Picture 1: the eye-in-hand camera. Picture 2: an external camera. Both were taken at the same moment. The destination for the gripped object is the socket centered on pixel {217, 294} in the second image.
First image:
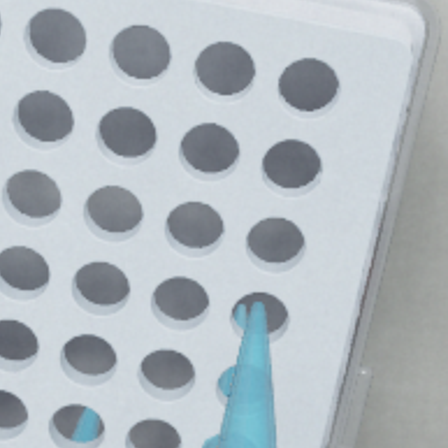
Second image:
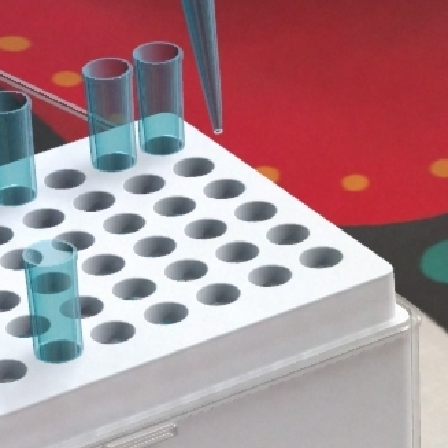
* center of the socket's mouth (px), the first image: x=275, y=246
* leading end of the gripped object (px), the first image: x=258, y=307
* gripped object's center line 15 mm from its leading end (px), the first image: x=252, y=377
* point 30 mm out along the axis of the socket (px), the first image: x=271, y=341
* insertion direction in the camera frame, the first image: [0.04, -0.38, 0.92]
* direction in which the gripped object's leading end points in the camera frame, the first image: [0.05, -0.47, 0.88]
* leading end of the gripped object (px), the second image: x=218, y=131
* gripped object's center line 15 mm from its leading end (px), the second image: x=205, y=54
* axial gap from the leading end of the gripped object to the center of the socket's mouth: 29 mm
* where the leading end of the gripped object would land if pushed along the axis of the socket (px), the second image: x=227, y=283
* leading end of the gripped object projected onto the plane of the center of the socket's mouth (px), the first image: x=263, y=218
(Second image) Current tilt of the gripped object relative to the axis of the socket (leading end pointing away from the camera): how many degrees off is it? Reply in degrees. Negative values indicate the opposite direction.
3.1
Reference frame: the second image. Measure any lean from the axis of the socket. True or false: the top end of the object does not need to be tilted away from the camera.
False
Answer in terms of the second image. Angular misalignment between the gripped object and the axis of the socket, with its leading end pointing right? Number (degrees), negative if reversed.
4.6
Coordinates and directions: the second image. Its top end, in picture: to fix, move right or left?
right
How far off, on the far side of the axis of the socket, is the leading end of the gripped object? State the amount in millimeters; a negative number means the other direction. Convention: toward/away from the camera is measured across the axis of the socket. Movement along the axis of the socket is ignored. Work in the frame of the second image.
4
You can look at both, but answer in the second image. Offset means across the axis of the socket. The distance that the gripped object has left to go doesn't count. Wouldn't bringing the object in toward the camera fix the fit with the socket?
Yes
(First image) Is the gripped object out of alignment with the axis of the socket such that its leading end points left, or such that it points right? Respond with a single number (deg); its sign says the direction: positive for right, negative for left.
0.4
